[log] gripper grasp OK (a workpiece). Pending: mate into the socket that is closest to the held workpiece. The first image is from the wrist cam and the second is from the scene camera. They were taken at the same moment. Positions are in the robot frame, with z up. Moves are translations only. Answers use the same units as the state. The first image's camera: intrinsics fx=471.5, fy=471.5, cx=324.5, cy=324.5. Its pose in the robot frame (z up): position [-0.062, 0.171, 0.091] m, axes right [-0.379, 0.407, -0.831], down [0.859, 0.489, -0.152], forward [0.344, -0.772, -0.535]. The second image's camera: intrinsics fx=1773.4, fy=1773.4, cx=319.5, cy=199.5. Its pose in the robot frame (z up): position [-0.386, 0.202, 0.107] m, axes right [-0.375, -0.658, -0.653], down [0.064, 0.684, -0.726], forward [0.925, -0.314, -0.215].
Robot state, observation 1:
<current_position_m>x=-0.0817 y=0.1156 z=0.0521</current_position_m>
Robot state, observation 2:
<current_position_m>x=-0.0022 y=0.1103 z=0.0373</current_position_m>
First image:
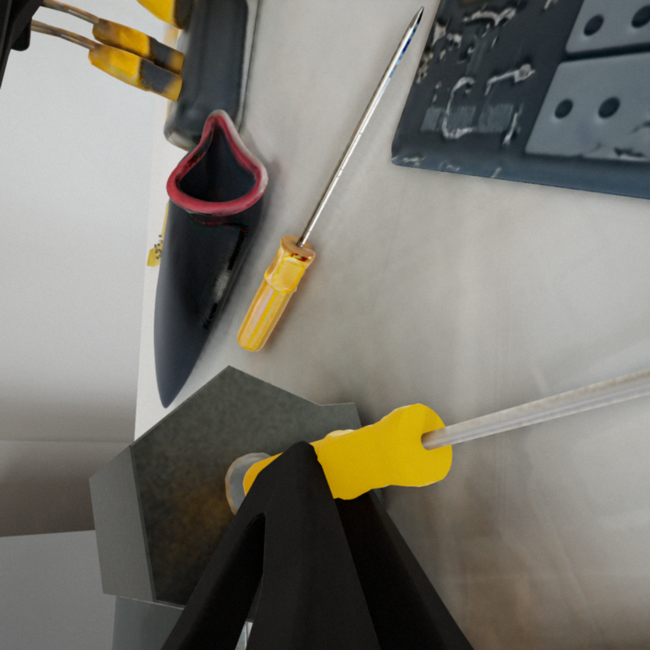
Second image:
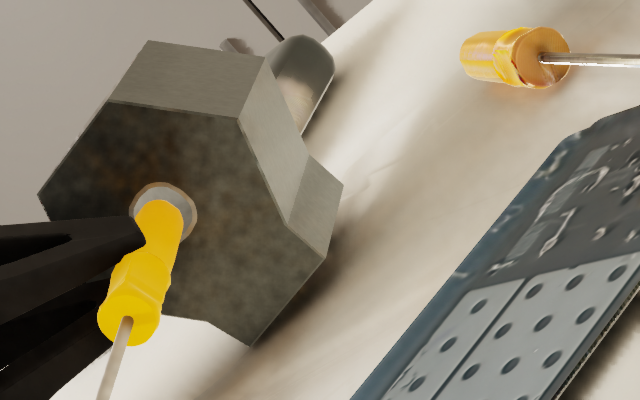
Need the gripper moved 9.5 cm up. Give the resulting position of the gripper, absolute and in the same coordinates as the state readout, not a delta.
x=-0.0022 y=0.1103 z=0.1323
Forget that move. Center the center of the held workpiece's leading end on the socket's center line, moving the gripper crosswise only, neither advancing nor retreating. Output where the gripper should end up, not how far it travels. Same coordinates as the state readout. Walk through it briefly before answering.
Now at x=-0.0022 y=0.1103 z=0.0373
Move by x=-0.0001 y=-0.0002 z=0.0000
x: -0.0022 - 0.0001 = -0.0023
y: 0.1103 - 0.0002 = 0.1101
z: 0.0373 + 0.0000 = 0.0373
Answer: x=-0.0023 y=0.1101 z=0.0373
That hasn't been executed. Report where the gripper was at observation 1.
x=-0.0817 y=0.1156 z=0.0521
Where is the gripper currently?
x=-0.0022 y=0.1103 z=0.0373
